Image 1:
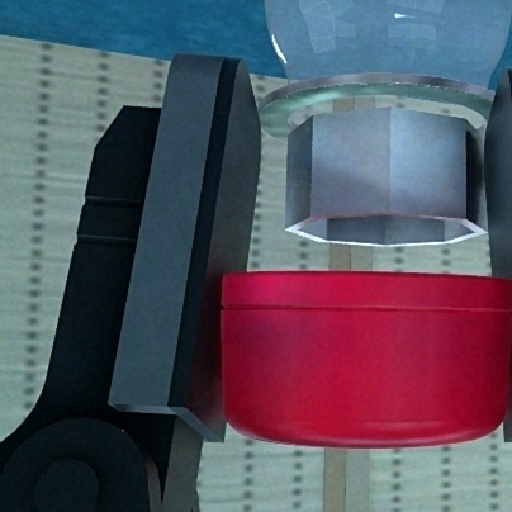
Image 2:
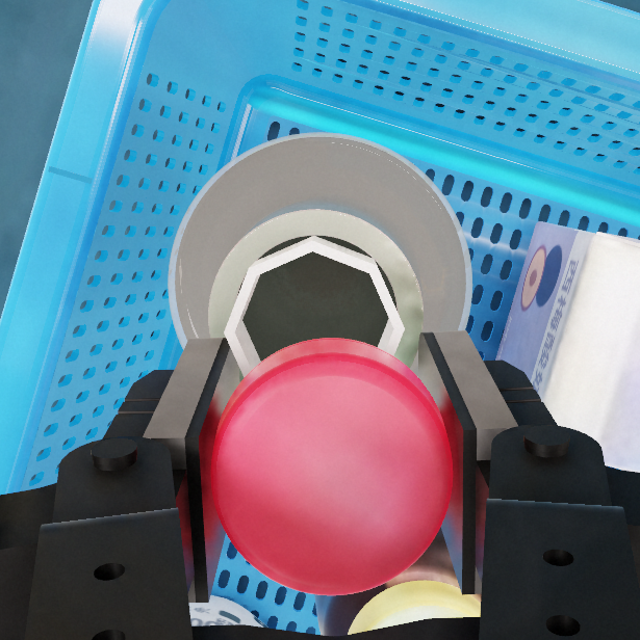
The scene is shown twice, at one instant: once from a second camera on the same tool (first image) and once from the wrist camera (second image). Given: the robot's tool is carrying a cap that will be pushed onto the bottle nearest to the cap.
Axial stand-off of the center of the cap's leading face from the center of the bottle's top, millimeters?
7.8 mm
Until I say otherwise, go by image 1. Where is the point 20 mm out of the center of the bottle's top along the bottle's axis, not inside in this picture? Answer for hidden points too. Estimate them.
(385, 393)
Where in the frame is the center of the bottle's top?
(387, 231)
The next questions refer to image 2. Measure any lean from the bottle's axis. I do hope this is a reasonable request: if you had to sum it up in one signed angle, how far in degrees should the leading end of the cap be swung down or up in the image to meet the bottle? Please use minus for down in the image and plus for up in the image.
+4°
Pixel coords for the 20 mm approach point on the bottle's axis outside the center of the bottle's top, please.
(310, 355)
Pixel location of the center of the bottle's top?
(314, 330)
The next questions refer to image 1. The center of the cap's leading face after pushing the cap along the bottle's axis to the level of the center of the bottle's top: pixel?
(371, 207)
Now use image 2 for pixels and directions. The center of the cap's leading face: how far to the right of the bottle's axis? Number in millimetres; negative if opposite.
2.4
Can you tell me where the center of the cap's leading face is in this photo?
(331, 451)
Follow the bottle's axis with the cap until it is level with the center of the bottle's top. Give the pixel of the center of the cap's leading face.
(331, 437)
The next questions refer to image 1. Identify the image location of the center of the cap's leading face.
(370, 278)
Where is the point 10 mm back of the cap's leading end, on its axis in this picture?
(367, 373)
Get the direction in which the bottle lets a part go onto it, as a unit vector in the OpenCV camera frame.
[0.00, -0.98, 0.18]
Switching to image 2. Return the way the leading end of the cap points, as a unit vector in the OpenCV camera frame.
[-0.02, 0.01, 1.00]
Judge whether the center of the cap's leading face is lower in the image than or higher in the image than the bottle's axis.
Lower
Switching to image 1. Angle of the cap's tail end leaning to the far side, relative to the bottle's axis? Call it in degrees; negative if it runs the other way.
4
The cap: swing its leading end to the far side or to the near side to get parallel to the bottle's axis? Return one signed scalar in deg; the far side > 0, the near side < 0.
4
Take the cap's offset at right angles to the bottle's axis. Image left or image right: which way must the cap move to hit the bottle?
Image right
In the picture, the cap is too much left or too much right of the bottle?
Too much left
